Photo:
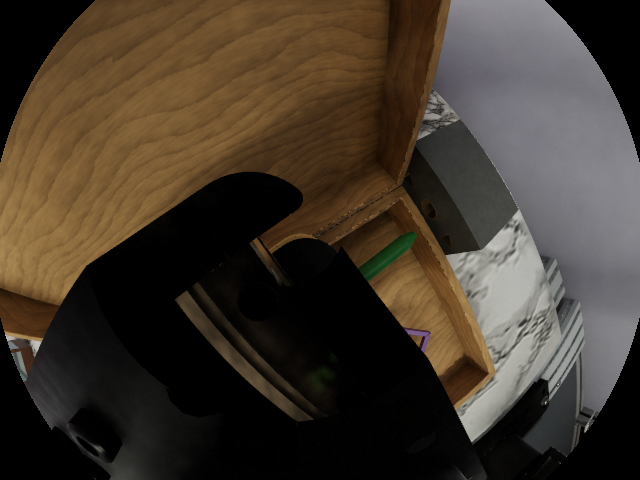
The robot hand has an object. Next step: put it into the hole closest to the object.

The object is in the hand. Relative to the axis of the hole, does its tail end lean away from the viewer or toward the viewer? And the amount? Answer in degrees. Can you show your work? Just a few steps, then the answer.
If it were straight, the object would be seen about 64° from end-on
It's seen about 65° from end-on
Its tail end leans 65 - 64 = 1° away from the viewer, so its leading end points toward the viewer
Answer: Away, 1°
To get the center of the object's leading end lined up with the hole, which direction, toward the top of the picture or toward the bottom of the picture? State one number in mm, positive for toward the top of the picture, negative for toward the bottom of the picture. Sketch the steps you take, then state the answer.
Leading end at [414, 233], hole at [428, 209]
Gap along the axis ≈ 15.5 mm
Pushed straight in, it lands at [433, 219]
Its miss has a component of 11.1 px toward the bottom of the picture
Scale that way ≈ 1.76 px/mm
Offset = 11.1 / 1.76 = 6.3 mm
Answer: 6.3
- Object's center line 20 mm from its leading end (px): [387, 255]
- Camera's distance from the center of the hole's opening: 13.3 cm
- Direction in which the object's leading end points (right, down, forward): [0.81, -0.57, 0.09]
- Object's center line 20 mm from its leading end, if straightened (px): [386, 253]
